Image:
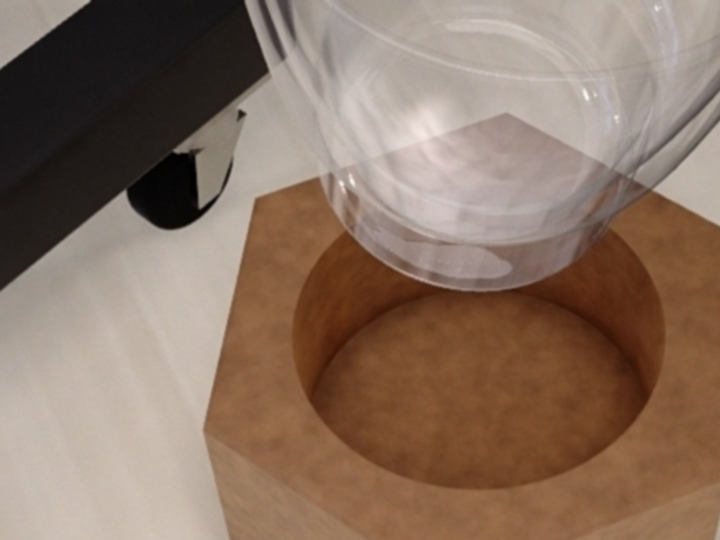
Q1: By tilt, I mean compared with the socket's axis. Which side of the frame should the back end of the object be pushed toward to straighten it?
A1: Left
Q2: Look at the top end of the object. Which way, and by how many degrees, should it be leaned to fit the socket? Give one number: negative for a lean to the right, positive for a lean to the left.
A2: +5°
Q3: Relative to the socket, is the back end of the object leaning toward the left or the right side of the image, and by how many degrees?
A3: Toward the right side, 5 degrees
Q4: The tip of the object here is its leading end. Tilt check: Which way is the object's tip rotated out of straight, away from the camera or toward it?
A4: The tip is rotated 12° away from the camera.
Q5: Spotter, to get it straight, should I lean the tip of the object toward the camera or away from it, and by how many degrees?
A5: Toward the camera, 12°
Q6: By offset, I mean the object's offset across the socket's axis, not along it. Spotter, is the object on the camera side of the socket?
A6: No
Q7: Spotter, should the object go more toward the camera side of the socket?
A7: Yes
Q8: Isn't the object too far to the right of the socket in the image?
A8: No
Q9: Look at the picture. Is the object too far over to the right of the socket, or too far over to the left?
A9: left
